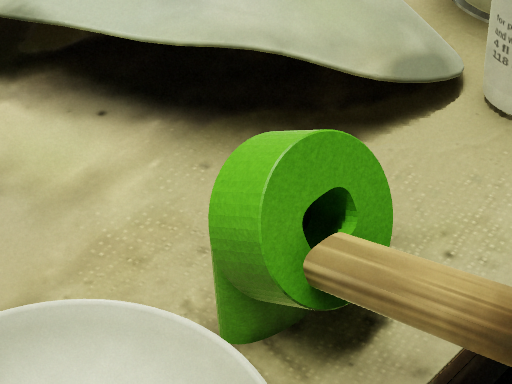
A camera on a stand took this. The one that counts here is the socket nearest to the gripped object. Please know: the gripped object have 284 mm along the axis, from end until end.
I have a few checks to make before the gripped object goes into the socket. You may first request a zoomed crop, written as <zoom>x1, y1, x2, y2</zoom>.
<zoom>242, 114, 512, 384</zoom>
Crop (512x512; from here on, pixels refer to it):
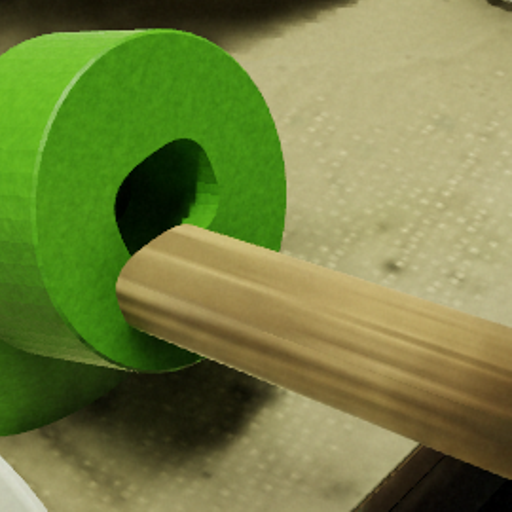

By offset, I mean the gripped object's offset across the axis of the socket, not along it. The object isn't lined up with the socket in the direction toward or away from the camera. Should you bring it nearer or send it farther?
Farther

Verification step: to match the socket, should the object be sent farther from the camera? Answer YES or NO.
YES

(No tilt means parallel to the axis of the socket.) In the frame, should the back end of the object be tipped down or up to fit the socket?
up

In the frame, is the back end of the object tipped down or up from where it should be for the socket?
down

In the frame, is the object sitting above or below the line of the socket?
Below

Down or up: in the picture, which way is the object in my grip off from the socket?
down

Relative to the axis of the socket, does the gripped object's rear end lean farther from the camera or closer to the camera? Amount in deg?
closer, 1°

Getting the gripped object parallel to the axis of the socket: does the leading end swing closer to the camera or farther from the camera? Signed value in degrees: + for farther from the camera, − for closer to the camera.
-1

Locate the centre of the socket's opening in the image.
[167, 201]

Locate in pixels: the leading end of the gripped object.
[163, 276]

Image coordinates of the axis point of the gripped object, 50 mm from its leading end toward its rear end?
[359, 346]

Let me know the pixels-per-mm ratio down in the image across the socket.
5.4

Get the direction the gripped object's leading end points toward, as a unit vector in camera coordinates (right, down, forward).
[-0.58, -0.18, 0.79]

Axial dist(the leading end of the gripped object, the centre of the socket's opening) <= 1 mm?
no

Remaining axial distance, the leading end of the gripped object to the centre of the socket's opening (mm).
5.3 mm

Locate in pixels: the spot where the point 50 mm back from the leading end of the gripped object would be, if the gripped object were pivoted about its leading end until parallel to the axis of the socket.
[370, 299]

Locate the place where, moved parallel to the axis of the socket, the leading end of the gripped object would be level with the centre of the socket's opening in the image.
[144, 274]
